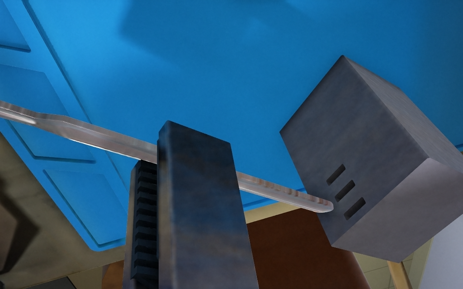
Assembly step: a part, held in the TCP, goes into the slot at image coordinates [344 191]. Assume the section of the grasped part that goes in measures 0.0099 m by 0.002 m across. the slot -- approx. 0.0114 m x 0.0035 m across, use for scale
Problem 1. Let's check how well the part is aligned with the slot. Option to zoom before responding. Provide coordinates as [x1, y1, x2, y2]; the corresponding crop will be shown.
[280, 159, 410, 289]
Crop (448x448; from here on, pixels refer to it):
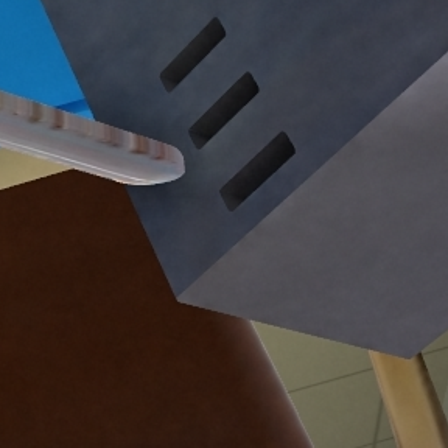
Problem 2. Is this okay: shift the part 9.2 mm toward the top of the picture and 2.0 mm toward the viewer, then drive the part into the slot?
Not yet. Twist the part 25° anticlockwise, as seen from its back end. Then make that move, and slide it straight in.
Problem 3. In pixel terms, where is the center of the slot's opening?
(223, 111)
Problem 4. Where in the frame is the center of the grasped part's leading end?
(171, 173)
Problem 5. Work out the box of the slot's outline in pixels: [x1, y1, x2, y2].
[187, 69, 260, 151]
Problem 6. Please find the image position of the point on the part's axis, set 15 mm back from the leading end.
(80, 145)
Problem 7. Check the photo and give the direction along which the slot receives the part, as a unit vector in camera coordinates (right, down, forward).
[0.83, 0.30, 0.47]
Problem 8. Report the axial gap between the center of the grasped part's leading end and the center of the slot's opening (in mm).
3.0
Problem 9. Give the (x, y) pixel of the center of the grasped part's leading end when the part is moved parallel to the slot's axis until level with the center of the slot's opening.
(188, 179)
